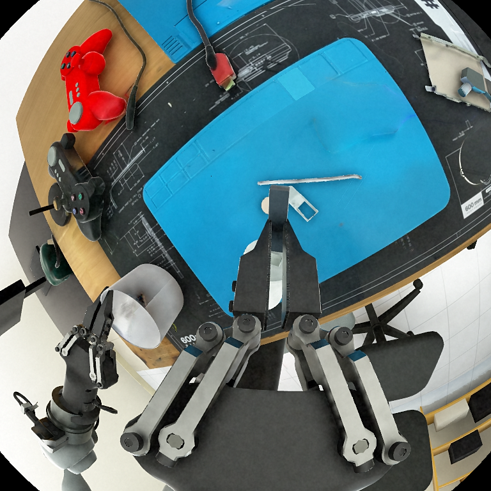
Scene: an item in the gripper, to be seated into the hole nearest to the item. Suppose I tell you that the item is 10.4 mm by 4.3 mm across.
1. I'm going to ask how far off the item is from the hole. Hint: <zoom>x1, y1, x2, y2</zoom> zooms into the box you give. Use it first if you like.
<zoom>220, 180, 320, 280</zoom>
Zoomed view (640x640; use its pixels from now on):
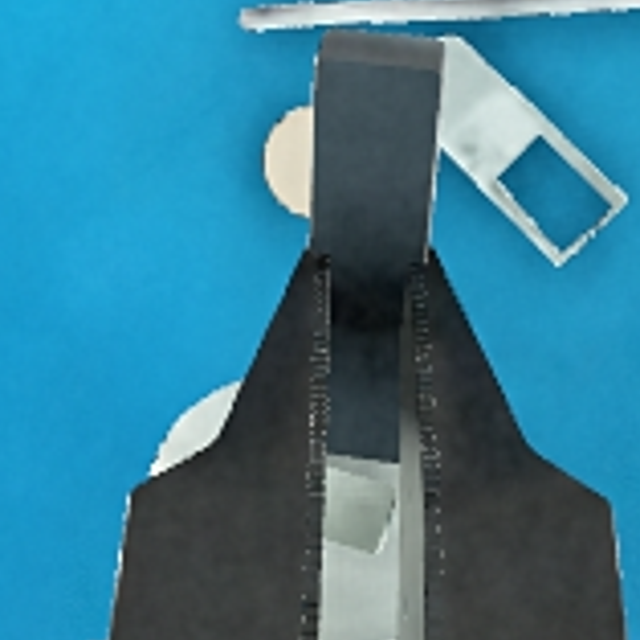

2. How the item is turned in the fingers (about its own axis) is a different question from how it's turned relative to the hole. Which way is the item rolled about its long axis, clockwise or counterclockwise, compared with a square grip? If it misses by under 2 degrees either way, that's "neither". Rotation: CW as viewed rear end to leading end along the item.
clockwise

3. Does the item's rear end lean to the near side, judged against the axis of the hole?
yes

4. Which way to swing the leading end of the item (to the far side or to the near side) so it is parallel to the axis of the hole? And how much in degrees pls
near side, 3 degrees

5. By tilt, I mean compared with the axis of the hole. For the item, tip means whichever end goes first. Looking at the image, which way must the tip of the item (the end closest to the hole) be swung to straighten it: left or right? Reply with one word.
left

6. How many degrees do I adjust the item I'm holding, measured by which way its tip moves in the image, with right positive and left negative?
-7°

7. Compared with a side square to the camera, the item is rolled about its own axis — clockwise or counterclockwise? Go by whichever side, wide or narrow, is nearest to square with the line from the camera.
clockwise

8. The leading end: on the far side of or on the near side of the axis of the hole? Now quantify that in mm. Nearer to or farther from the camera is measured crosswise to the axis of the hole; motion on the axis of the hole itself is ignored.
far side, 3.6 mm

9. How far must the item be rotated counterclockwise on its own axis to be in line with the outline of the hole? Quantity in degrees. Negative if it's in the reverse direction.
-4

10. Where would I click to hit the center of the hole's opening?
[320, 500]

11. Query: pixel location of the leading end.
[355, 443]

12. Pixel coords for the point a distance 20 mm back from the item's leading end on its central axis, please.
[364, 309]

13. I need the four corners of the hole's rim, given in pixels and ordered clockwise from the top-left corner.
[262, 447], [399, 488], [380, 556], [238, 513]

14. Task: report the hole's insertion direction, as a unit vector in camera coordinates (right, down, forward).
[-0.07, 0.63, 0.78]

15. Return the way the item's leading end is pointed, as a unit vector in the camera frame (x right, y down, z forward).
[0.06, 0.61, 0.79]

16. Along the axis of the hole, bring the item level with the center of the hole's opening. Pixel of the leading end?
[345, 478]

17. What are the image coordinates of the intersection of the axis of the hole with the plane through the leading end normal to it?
[329, 465]

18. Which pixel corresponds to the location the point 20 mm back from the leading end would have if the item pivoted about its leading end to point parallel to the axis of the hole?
[392, 306]
